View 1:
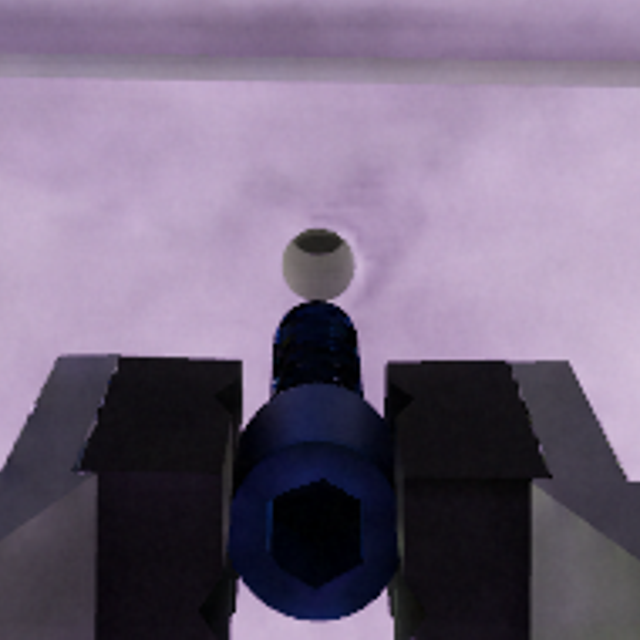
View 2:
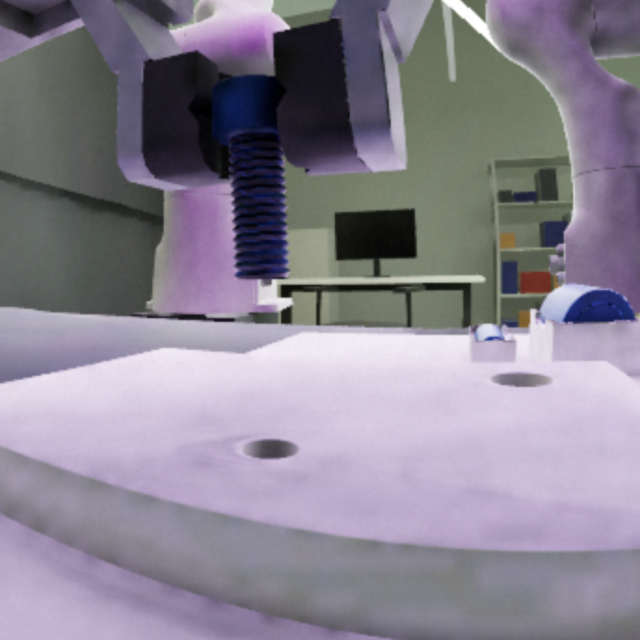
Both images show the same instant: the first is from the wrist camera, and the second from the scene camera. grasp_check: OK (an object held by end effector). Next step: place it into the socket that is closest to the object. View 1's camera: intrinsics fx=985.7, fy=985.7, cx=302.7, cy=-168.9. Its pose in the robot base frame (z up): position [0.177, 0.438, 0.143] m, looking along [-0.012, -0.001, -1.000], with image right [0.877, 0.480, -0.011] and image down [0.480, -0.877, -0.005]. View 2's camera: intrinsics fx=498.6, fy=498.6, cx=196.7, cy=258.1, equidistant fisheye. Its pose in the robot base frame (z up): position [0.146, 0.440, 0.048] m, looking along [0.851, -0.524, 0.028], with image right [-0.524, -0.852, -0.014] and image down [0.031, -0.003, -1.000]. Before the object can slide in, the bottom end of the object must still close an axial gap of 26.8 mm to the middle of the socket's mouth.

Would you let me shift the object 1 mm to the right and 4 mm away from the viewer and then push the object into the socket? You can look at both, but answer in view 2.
Yes. It's already straight, so go ahead.
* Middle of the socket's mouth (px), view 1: (318, 265)
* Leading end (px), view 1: (315, 339)
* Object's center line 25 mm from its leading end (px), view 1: (313, 511)
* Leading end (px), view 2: (261, 278)
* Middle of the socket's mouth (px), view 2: (270, 448)
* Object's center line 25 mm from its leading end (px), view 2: (257, 108)
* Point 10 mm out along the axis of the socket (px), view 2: (271, 387)
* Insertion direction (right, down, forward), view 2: [0.01, 1.00, -0.03]
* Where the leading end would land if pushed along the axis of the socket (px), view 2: (261, 457)
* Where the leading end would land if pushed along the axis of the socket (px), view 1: (315, 230)
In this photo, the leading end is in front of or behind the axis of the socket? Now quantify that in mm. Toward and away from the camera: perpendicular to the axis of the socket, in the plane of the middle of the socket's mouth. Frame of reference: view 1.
In front, 4 mm
